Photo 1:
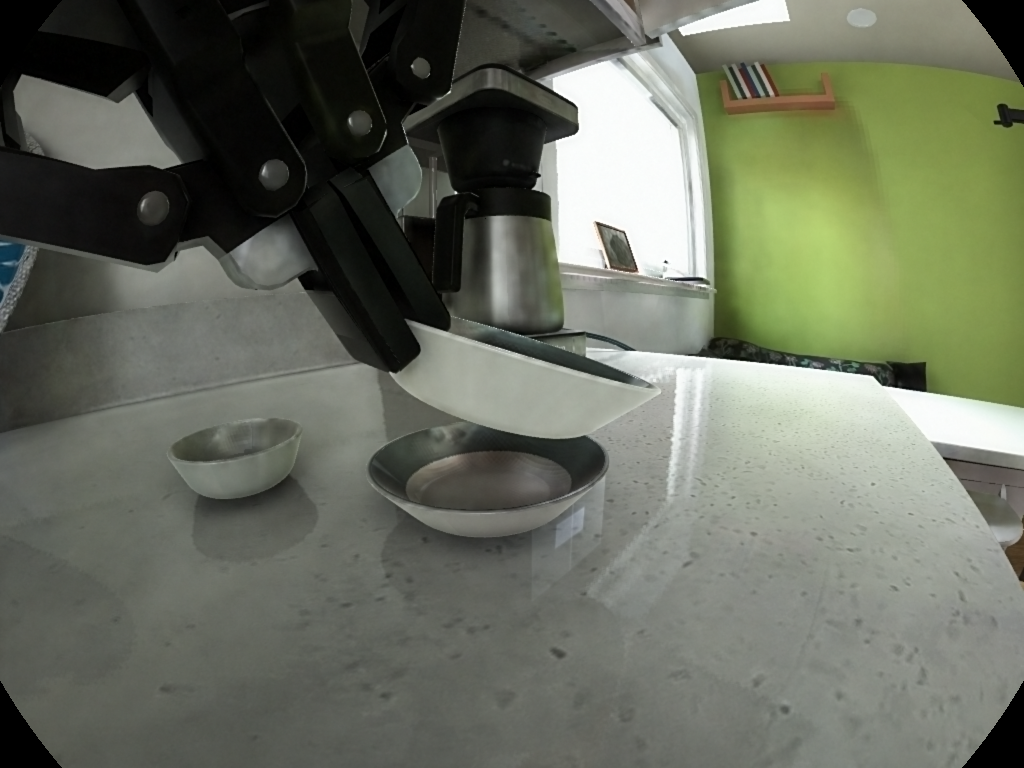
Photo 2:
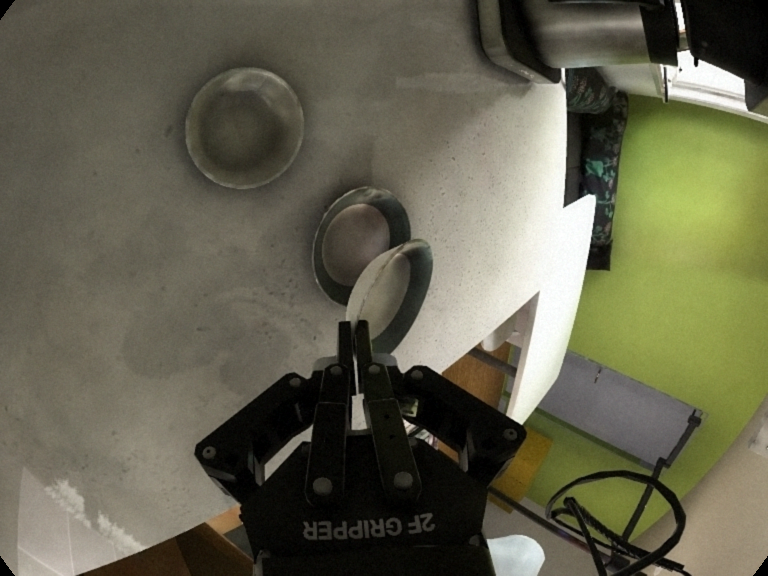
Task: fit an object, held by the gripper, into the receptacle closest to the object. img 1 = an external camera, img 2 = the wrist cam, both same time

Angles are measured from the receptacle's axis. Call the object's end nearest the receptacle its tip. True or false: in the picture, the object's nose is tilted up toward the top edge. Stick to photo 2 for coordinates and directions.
True
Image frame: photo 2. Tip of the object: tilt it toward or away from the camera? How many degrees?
Away, 18°
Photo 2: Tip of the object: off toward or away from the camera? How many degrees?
Toward, 18°
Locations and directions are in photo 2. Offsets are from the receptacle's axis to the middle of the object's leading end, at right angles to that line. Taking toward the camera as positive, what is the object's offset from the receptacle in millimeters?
2.8 mm
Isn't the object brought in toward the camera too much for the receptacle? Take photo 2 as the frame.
Yes
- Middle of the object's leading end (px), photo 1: (489, 404)
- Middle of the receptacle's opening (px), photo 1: (487, 454)
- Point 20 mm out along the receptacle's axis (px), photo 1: (485, 401)
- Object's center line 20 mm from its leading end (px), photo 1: (509, 338)
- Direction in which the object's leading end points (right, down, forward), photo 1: [-0.29, 0.94, 0.15]
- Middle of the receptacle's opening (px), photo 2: (367, 248)
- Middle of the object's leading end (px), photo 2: (373, 293)
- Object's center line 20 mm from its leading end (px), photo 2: (398, 305)
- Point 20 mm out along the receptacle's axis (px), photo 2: (385, 254)
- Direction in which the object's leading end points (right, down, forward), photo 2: [-0.81, -0.39, 0.43]
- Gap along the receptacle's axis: 25.9 mm
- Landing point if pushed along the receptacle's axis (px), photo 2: (350, 282)
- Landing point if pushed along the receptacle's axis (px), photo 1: (492, 485)
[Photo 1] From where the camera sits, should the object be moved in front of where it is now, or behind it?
behind
